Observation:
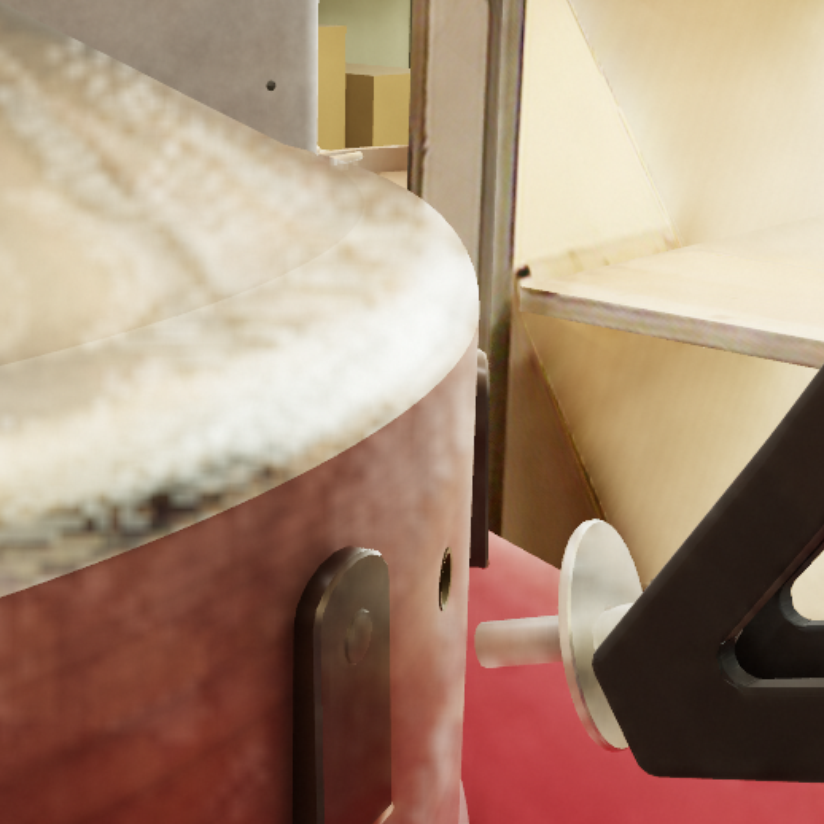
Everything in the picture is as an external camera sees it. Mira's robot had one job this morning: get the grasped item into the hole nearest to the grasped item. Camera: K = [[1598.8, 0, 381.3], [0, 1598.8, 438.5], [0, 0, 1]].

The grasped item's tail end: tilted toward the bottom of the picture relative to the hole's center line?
no
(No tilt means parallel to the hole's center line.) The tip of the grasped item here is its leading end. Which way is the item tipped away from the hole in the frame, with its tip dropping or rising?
dropping
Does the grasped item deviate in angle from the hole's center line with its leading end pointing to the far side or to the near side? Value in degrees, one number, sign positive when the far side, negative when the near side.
17
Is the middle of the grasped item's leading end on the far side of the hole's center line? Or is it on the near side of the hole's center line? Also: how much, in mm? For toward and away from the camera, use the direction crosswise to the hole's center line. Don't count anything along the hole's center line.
1.6 mm to the far side
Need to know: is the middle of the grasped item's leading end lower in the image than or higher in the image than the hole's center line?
lower
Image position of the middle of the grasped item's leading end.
(484, 645)
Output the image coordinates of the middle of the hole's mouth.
(447, 579)
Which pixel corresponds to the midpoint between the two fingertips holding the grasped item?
(650, 685)
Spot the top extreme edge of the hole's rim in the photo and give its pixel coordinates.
(450, 553)
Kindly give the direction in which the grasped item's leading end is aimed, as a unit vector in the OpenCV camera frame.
[-0.88, 0.14, 0.45]
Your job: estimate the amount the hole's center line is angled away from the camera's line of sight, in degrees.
82
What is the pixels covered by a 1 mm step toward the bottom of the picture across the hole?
8.2
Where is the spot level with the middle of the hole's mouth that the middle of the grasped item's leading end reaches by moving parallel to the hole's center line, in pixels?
(443, 640)
